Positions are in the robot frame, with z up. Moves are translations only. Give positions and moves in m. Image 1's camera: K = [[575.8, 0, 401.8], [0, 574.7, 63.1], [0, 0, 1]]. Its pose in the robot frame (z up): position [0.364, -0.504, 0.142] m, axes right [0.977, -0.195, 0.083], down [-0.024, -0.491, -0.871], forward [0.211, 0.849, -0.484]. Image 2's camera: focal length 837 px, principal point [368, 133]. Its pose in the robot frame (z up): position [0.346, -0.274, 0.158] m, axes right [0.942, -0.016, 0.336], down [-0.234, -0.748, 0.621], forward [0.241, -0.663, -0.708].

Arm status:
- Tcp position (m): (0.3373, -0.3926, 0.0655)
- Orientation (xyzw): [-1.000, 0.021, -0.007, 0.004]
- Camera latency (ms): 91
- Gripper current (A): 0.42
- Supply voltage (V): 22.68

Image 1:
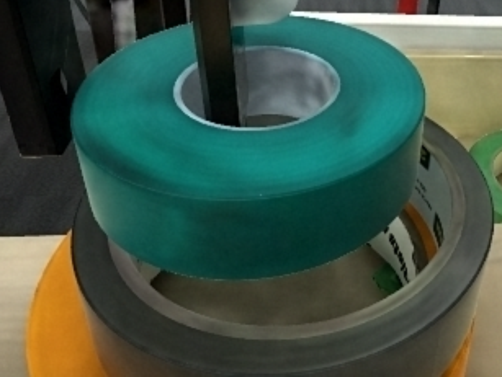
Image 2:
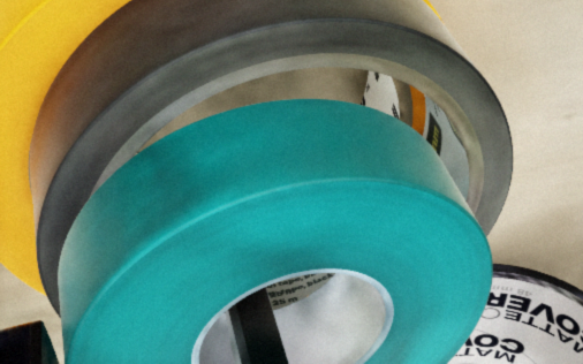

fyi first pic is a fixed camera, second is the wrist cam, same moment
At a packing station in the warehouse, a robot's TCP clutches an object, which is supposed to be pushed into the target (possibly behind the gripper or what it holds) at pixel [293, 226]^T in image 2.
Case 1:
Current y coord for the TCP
-0.3926
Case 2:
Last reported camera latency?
91 ms
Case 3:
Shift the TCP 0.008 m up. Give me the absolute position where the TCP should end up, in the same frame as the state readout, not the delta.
(0.3373, -0.3926, 0.0735)
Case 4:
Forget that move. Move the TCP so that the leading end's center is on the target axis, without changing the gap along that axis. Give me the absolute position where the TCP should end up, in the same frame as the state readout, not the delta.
(0.3442, -0.3956, 0.0655)
